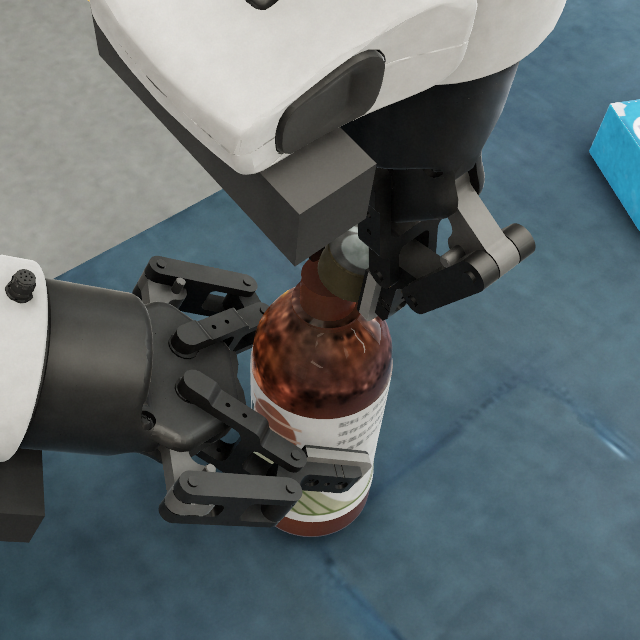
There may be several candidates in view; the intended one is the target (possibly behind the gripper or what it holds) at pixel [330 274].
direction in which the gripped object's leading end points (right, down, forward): [-0.21, 0.56, 0.80]
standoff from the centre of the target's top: 4.2 mm
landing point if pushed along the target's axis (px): (351, 279)
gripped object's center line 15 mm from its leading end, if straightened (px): (355, 249)

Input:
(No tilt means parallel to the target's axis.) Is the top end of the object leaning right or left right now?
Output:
Right

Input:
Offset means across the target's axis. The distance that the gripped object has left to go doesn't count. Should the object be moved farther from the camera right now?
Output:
Yes

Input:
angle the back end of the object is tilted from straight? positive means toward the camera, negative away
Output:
+3°
